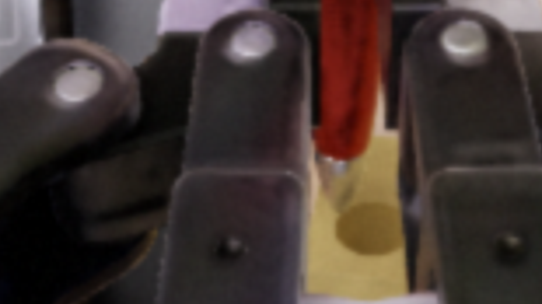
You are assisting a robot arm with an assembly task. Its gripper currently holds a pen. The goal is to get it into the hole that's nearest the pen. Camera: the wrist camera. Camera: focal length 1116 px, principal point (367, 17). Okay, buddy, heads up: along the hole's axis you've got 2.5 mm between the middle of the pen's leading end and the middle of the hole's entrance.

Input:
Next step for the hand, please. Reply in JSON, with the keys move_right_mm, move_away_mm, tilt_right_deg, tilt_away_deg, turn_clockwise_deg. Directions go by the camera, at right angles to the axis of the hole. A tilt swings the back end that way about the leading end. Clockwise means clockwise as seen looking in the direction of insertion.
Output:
{"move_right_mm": 5.7, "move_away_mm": -2.7, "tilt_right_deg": -1, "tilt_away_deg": 2, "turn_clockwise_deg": 0}
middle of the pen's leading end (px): (340, 206)
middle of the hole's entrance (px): (372, 228)
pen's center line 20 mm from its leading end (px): (341, 119)
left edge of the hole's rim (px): (333, 228)
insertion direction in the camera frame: [-0.01, 0.85, 0.53]
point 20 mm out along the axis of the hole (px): (374, 138)
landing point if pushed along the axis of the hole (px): (340, 217)
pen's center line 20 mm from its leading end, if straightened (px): (340, 116)
